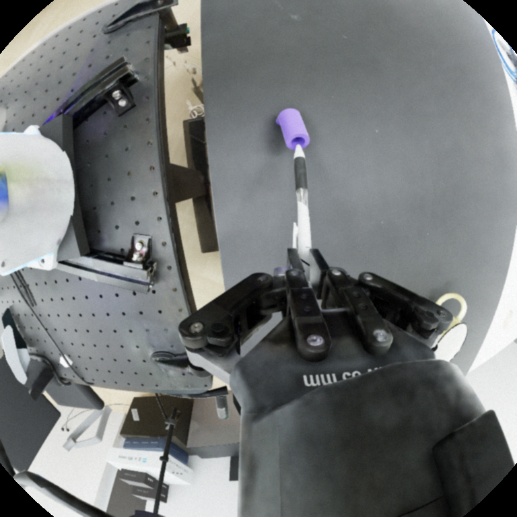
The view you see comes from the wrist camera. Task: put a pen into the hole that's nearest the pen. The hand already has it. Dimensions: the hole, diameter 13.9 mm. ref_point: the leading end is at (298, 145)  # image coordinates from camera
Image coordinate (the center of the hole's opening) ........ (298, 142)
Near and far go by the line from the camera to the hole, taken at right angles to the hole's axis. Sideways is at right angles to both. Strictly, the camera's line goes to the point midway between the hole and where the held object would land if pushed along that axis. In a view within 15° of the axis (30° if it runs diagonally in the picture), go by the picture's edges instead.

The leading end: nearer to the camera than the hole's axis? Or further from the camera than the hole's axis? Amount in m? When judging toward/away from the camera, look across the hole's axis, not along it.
Further, 0.0025 m
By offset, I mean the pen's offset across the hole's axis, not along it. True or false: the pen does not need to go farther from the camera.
True
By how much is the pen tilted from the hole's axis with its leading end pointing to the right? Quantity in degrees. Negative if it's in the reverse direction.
9
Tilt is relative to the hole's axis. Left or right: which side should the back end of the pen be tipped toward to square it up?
Right
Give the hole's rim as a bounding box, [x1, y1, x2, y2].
[290, 137, 305, 146]
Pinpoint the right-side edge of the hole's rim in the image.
(304, 140)
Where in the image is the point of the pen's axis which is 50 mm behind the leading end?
(301, 187)
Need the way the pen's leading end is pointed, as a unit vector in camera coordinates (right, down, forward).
[0.03, -0.97, 0.25]
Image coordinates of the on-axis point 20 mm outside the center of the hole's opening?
(302, 157)
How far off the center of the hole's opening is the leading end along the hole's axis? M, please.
0.0024 m
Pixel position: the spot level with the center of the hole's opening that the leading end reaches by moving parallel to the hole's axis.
(297, 143)
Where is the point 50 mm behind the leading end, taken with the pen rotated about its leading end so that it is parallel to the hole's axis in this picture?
(311, 187)
